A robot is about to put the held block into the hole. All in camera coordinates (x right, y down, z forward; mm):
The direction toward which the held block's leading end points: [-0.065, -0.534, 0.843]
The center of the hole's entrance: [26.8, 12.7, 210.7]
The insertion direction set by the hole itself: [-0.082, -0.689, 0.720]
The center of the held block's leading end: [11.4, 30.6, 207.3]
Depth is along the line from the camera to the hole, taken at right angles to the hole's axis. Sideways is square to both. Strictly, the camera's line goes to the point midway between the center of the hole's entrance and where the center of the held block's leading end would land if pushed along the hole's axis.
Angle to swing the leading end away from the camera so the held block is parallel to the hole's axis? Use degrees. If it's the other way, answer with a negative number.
-11.3
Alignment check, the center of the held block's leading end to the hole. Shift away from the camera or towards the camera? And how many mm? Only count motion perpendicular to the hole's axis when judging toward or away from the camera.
Towards, 7.3 mm
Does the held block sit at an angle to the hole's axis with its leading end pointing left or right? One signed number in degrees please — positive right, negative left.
-1.2
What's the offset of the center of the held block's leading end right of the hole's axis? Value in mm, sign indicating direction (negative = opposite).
-18.2
